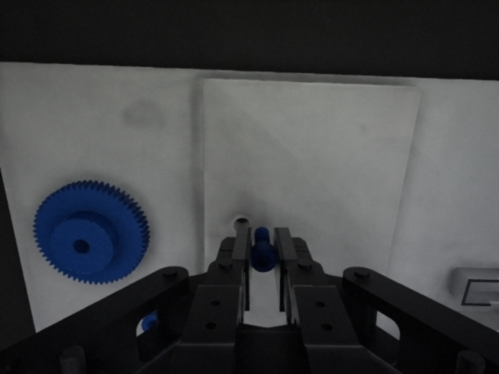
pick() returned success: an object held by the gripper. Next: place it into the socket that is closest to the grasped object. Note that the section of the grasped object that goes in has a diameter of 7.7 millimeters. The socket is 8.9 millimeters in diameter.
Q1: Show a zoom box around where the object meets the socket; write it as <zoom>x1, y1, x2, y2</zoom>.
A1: <zoom>200, 180, 300, 280</zoom>
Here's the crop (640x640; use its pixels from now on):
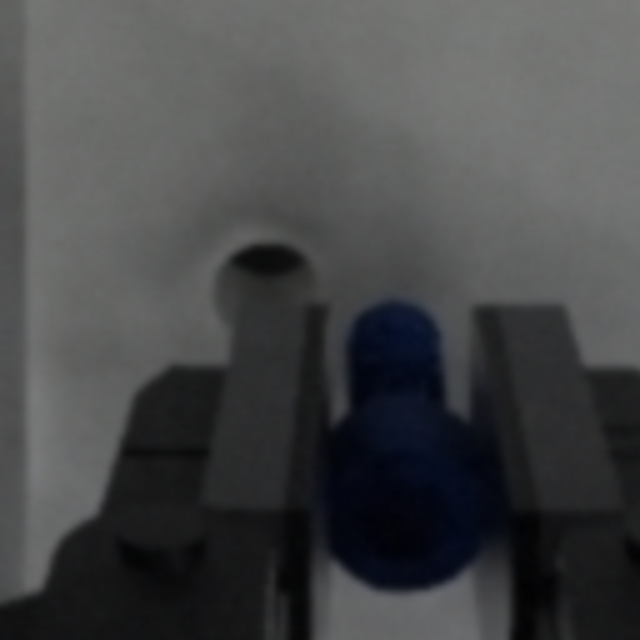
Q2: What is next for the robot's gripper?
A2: Shift the object 10.3 mm left and 2.7 mm towards the camera. Then slide it straight in.
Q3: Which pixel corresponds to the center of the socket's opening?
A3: (267, 294)
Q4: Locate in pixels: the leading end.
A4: (393, 341)
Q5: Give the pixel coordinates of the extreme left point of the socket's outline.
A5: (213, 297)
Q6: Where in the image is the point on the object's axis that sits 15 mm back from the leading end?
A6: (399, 437)
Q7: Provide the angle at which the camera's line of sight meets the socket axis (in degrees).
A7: 26
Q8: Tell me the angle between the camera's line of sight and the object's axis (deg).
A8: 29
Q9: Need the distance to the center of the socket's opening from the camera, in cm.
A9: 17.9 cm
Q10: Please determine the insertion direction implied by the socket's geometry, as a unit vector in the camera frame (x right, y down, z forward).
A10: [-0.01, -0.32, 0.95]
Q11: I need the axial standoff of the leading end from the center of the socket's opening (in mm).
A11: 4.3
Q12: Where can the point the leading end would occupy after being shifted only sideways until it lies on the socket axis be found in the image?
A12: (266, 317)
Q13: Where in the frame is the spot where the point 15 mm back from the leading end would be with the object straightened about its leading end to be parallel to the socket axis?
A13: (402, 432)
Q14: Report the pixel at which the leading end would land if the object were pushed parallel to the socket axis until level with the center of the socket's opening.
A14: (391, 318)
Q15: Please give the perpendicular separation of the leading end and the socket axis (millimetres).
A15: 10.7
